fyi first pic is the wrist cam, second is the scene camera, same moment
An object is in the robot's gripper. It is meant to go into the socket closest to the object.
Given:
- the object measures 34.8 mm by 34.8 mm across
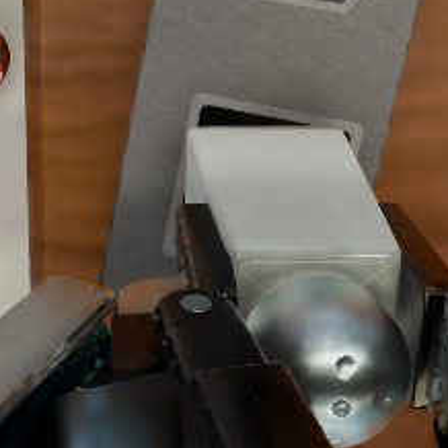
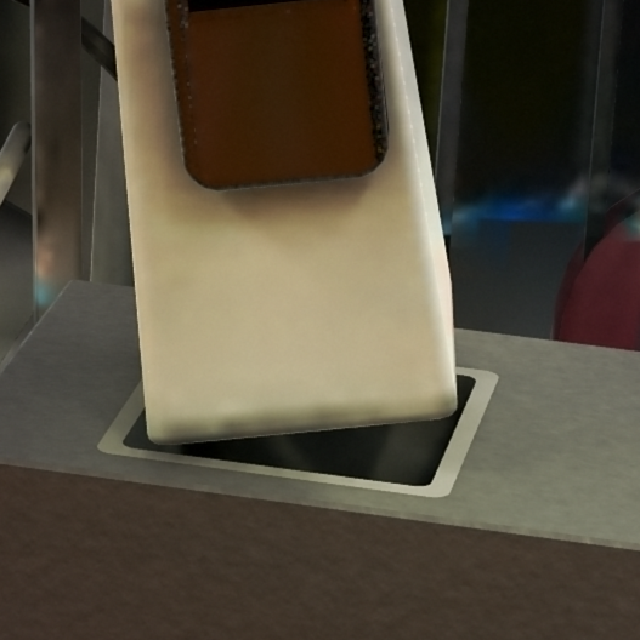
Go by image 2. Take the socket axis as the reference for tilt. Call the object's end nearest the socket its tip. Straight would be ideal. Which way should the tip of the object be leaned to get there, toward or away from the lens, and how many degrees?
Toward the lens, 4.9°

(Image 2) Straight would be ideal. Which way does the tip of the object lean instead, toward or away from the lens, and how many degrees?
Away from the lens, 4.9°

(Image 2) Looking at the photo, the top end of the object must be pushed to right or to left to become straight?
right

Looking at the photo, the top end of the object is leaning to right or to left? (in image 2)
left

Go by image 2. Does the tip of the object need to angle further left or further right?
Further left

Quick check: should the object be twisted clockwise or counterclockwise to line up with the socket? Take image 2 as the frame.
clockwise

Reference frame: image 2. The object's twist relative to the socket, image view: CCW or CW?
CCW
